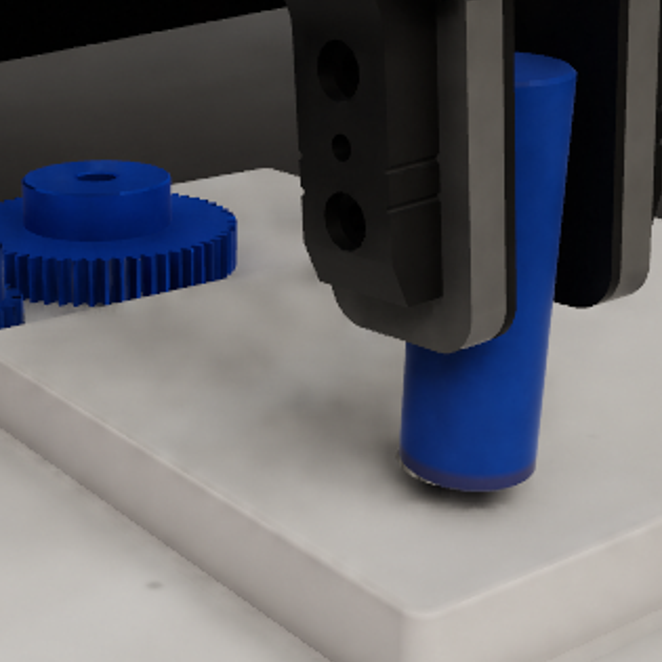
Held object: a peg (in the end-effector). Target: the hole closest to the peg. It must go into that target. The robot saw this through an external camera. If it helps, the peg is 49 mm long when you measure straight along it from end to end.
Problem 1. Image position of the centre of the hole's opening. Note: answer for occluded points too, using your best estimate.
(463, 460)
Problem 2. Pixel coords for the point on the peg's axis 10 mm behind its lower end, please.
(472, 386)
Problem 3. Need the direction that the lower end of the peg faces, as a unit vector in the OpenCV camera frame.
[0.03, 0.93, 0.36]
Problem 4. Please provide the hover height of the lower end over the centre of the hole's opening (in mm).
4.1 mm
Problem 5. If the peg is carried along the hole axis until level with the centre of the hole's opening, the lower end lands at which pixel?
(464, 491)
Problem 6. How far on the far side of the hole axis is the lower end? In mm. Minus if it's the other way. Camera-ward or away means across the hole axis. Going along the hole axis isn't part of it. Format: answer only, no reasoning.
-9.1
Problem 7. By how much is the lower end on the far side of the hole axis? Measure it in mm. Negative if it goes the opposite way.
-9.1
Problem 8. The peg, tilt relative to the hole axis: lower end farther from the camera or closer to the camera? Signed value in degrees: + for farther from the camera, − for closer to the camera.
+3.5
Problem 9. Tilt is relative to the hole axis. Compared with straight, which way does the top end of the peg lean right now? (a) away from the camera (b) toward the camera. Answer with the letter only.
b
